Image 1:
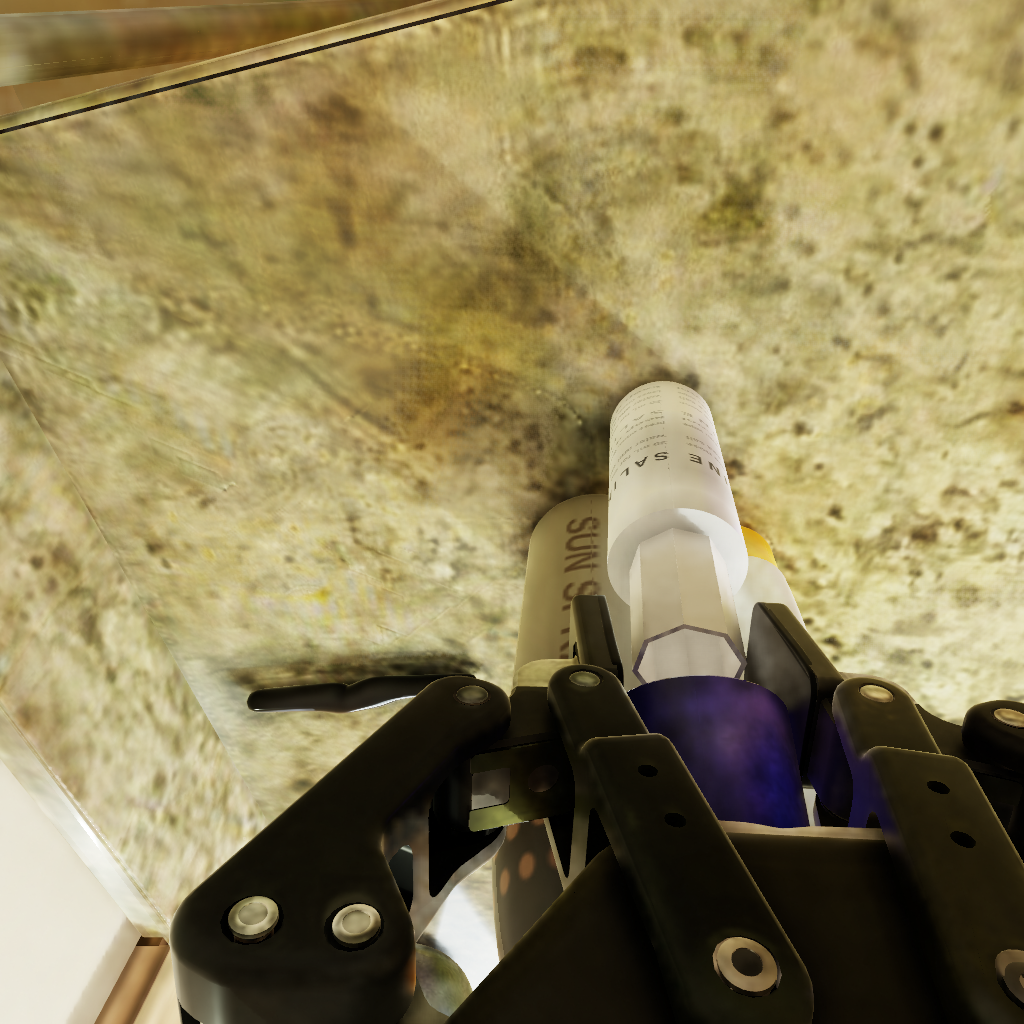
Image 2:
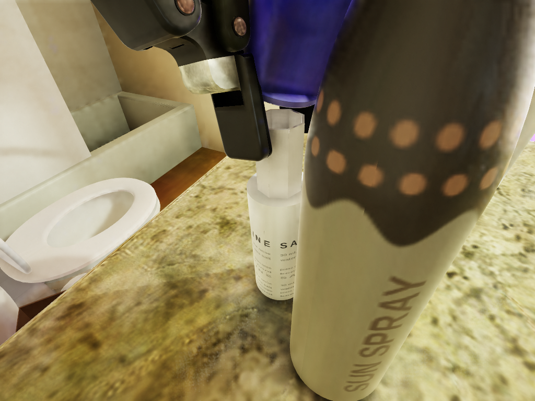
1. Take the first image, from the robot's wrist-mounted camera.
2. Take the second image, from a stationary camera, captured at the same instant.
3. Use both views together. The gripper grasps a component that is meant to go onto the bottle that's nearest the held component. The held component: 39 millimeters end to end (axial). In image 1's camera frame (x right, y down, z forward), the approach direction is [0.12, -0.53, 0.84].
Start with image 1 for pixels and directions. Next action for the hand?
Swing the component's rear end 15 degrees toward the camera, pivoting on its leading end. Then push it straight on.
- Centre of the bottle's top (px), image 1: (688, 667)
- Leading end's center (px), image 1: (693, 720)
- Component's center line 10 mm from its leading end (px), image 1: (699, 769)
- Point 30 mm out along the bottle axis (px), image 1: (702, 785)
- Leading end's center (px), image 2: (279, 85)
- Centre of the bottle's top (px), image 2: (279, 118)
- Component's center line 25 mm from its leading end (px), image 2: (296, 15)
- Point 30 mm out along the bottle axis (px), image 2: (278, 41)
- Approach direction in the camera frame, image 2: [0.03, 0.77, 0.64]
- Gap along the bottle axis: 14.4 mm
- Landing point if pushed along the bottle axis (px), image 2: (279, 119)
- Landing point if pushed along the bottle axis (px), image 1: (687, 668)
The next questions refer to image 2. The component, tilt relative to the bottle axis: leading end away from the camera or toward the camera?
Away
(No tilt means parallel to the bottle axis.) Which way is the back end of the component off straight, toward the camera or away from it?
Toward the camera, by 7°.
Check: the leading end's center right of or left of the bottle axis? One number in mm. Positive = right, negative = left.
0.3
